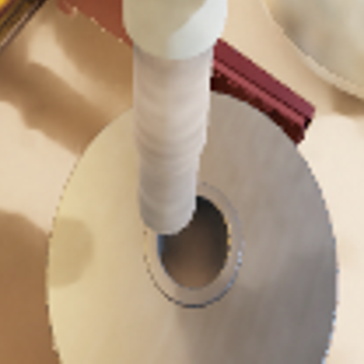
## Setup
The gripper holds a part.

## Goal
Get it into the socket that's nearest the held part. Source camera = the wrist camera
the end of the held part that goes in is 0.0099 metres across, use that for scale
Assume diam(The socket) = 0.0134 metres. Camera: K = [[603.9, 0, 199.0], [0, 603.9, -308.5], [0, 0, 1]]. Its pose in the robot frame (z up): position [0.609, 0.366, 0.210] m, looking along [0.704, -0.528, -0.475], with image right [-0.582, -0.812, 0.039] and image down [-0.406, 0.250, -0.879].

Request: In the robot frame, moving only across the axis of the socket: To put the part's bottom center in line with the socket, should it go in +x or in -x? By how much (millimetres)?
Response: -x, 1.5 mm
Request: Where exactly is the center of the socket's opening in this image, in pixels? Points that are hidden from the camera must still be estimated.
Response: (193, 239)
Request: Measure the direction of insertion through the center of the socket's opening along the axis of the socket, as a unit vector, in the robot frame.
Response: [0.00, 0.00, -1.00]
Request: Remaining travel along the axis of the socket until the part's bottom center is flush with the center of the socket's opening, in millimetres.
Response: 19.2 mm
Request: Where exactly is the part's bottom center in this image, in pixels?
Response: (166, 203)
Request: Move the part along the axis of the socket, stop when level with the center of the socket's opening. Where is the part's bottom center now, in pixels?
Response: (165, 252)
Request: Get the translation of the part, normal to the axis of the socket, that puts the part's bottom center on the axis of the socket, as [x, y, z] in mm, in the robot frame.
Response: [-1.5, -5.5, 0.0]
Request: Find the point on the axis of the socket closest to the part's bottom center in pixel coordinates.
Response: (197, 190)
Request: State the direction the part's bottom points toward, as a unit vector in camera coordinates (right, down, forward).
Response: [-0.05, 0.93, 0.36]
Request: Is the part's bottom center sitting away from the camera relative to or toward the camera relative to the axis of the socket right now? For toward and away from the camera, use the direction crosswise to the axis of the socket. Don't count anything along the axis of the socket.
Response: toward
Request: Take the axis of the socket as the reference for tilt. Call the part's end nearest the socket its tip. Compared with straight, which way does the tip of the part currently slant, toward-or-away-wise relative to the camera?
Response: Toward the camera
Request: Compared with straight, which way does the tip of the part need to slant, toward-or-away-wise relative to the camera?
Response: Away from the camera
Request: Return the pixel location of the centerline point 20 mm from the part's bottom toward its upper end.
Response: (169, 126)
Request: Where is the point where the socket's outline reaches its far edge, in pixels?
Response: (195, 195)
